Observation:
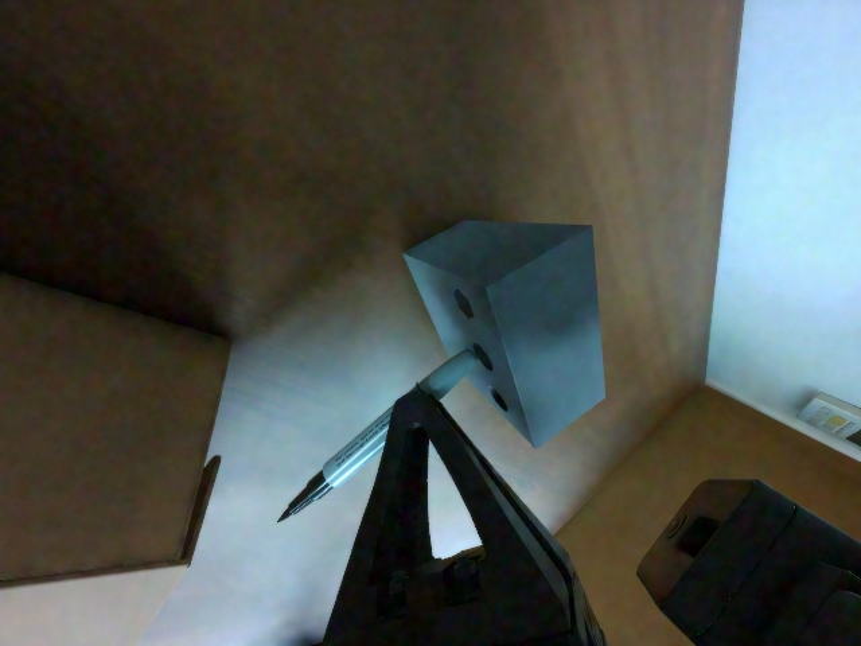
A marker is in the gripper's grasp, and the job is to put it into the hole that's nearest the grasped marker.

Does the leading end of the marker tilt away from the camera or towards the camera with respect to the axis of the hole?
Towards
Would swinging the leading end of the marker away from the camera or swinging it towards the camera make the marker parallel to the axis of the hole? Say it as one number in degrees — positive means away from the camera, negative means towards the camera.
14
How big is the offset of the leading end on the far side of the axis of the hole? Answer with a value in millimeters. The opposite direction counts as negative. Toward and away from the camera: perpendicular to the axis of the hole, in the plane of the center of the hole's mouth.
0
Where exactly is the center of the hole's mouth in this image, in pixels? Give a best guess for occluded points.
[482, 356]
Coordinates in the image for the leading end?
[473, 353]
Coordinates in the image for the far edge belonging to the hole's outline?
[478, 359]
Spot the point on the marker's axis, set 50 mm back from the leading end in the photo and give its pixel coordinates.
[391, 423]
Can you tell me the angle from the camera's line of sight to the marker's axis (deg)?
89°
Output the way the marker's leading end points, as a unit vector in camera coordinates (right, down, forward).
[0.75, -0.66, -0.03]
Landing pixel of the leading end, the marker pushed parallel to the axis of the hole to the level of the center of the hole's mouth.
[478, 350]
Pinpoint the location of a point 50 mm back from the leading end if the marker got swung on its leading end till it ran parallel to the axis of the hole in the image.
[377, 414]
